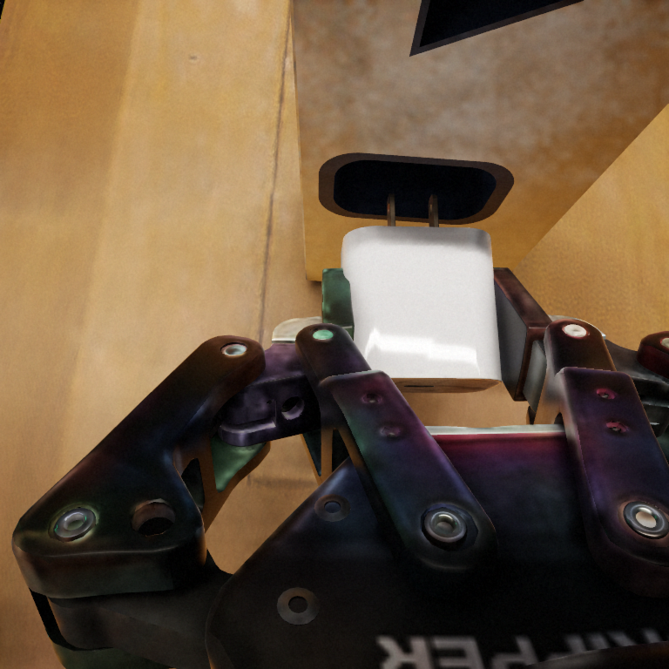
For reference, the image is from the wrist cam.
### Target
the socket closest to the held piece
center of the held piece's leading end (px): (411,196)
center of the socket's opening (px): (411,192)
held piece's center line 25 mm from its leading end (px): (414,274)
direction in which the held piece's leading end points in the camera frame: [0.00, -0.97, 0.24]
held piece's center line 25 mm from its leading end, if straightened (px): (409,274)
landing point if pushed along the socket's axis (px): (411,193)
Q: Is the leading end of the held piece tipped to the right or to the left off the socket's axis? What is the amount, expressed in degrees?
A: 4 degrees left
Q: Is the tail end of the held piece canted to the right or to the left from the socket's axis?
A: right
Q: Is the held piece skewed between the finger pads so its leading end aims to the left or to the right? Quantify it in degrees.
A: 1 degree right
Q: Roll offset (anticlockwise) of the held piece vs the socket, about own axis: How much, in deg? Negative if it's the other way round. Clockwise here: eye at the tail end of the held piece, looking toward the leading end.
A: -1
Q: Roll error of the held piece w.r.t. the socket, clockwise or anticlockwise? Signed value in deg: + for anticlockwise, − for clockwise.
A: -1
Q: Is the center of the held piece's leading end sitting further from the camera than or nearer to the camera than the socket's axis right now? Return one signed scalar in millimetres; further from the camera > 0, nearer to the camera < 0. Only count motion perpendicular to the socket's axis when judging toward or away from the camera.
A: 0
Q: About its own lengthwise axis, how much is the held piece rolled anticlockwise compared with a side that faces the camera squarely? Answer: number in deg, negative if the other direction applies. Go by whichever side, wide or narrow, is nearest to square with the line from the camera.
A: -12
